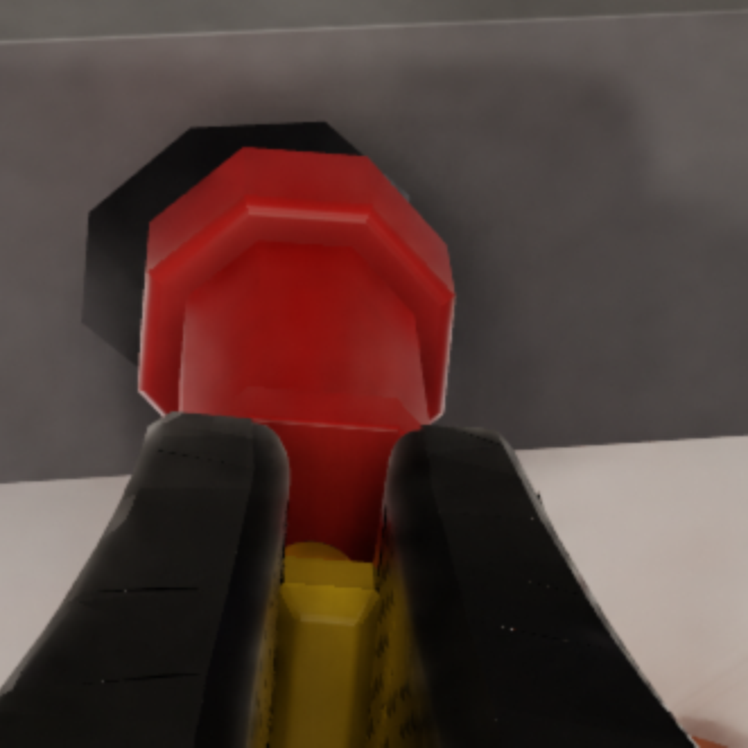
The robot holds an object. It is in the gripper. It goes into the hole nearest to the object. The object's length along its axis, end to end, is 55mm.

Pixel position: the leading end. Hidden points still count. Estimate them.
(292, 284)

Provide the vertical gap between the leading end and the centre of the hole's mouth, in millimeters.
6.0

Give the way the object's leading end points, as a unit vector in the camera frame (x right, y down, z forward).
[0.03, -0.22, 0.97]

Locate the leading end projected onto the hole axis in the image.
(263, 315)

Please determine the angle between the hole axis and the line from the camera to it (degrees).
39

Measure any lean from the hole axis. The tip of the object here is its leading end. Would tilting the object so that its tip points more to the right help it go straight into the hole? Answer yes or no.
no

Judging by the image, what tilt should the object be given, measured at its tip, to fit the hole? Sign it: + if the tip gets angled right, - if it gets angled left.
-6°

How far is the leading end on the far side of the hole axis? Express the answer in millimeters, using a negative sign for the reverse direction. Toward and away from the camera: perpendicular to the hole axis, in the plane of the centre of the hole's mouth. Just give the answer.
-1.7

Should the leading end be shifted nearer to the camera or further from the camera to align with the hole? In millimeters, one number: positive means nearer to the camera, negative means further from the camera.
-1.7

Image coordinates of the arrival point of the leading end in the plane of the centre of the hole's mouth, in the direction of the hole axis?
(273, 228)

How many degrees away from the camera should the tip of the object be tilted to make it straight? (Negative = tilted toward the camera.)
-17°

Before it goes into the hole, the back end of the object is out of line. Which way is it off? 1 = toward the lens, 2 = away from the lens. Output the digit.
1

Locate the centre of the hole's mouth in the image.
(245, 259)

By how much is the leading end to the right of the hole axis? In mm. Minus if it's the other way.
2.4

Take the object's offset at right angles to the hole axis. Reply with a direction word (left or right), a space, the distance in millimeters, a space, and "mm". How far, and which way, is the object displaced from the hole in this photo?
right 2.4 mm
